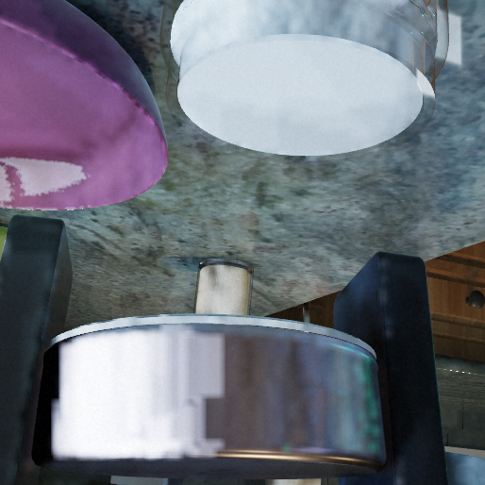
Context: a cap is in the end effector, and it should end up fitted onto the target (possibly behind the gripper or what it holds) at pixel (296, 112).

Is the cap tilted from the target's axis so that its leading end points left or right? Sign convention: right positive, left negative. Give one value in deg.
-5
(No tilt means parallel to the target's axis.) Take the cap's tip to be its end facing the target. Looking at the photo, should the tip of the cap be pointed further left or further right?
It should be pointed further right.
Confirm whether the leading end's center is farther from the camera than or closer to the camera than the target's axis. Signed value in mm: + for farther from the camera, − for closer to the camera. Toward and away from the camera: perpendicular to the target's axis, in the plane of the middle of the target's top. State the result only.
1.9
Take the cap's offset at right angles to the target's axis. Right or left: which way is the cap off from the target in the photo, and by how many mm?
Left, 9.2 mm
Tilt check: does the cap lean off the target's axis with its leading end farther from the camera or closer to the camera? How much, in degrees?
6 deg farther
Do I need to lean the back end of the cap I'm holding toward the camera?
No.
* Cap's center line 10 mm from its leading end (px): (209, 434)
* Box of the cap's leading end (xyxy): [44, 311, 375, 387]
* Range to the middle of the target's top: 10.0 cm
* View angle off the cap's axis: 78 deg
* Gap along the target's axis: 37.7 mm
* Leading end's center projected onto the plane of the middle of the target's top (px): (236, 113)
